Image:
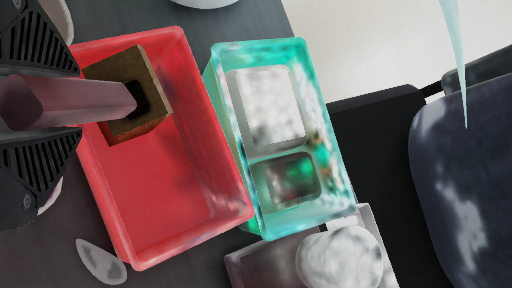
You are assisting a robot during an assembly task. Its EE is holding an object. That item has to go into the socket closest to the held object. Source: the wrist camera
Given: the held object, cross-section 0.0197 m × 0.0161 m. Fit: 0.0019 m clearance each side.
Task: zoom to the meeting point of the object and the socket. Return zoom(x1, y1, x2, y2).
zoom(50, 50, 150, 150)
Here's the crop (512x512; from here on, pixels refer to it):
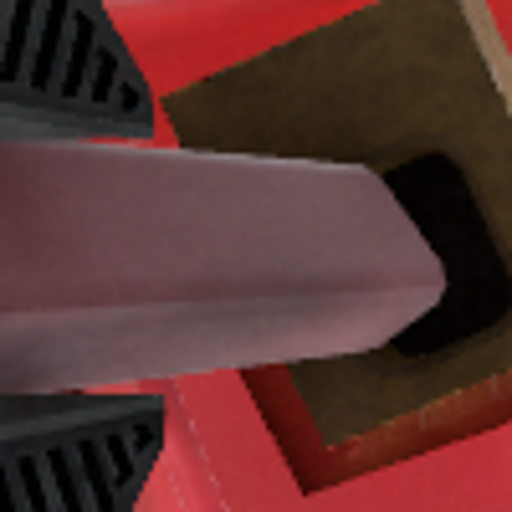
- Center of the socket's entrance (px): [411, 255]
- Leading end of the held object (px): [358, 259]
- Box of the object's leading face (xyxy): [270, 167, 446, 350]
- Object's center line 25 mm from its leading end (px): [277, 261]
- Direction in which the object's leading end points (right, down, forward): [0.07, -0.10, 0.99]
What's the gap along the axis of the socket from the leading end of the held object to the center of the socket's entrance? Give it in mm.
Can't tell exactly from nearly end-on: probably 0 to 18 mm. A side view would help.
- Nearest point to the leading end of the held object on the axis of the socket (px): [406, 256]
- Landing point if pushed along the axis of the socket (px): [364, 258]
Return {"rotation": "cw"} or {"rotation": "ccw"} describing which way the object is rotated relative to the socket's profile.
{"rotation": "ccw"}
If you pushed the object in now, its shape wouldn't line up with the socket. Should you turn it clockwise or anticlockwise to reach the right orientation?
Turn it clockwise.
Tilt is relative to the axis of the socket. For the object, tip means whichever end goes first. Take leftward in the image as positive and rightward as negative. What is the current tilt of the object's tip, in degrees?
-6°
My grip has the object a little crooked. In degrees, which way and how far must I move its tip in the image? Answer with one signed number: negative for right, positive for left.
6°
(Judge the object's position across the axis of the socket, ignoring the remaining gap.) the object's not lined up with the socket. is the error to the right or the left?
to the left
